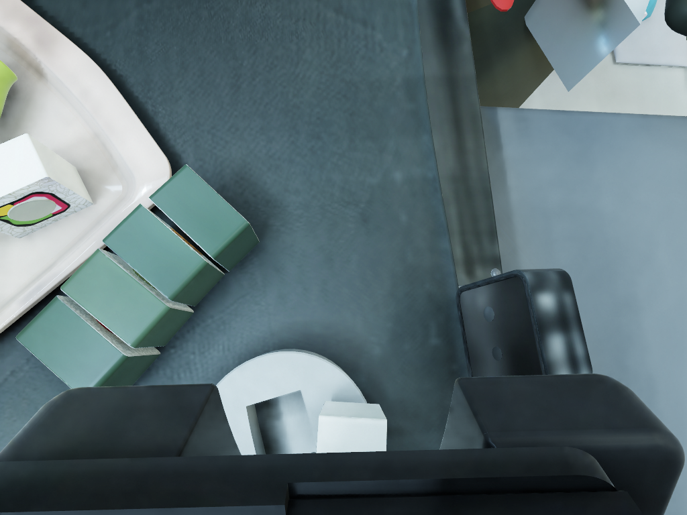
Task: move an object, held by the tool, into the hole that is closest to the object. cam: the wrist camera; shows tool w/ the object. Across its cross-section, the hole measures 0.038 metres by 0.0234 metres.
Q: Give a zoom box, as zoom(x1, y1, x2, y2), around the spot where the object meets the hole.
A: zoom(230, 225, 520, 515)
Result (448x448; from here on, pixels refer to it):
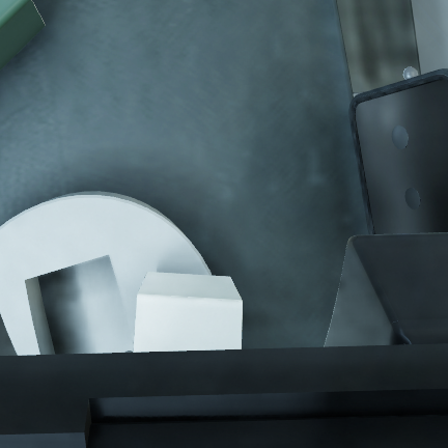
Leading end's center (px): (184, 350)
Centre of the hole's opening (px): (85, 340)
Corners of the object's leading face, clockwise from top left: (147, 271), (229, 276), (224, 433), (137, 428)
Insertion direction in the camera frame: [-0.08, 0.18, 0.98]

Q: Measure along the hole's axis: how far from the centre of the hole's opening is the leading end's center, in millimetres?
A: Can't tell exactly when looking along the axis: roughly 0 to 16 mm. A look from the side would help.
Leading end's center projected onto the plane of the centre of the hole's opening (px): (182, 342)

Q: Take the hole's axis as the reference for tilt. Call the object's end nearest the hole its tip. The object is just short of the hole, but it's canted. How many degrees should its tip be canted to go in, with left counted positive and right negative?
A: +5°

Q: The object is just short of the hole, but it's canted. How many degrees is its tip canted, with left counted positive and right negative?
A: -5°

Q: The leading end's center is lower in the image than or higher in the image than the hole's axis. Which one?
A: Lower

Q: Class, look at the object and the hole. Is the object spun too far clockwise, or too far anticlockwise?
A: clockwise
